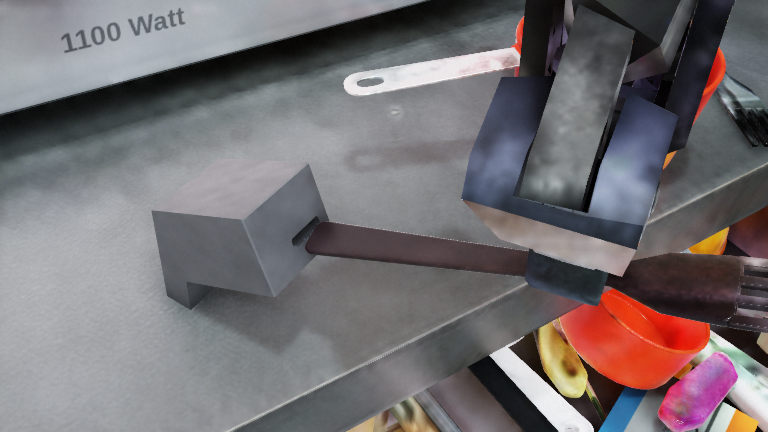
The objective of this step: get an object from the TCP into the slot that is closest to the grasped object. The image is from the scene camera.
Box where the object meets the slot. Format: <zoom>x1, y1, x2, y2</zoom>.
<zoom>230, 160, 420, 350</zoom>
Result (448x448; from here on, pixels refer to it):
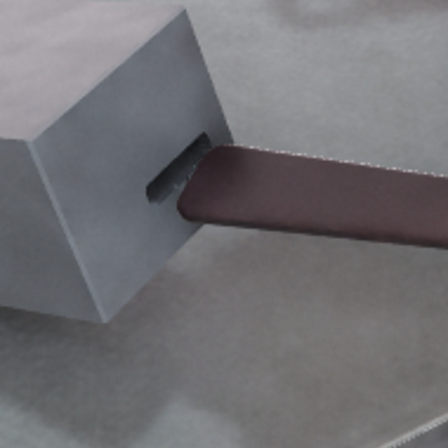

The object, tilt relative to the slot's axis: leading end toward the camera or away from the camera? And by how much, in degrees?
Toward, 7 degrees

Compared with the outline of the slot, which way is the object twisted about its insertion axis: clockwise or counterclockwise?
It's twisted counterclockwise.

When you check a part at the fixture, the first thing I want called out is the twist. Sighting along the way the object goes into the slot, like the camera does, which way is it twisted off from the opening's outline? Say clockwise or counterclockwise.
counterclockwise
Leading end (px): [192, 180]
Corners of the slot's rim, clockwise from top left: [143, 188], [205, 129], [214, 151], [152, 211]
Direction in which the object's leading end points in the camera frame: [-0.88, -0.09, 0.47]
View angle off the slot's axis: 49 degrees
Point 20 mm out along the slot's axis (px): [291, 182]
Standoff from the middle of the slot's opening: 3.7 mm
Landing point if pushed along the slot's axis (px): [172, 178]
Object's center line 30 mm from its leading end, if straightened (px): [366, 200]
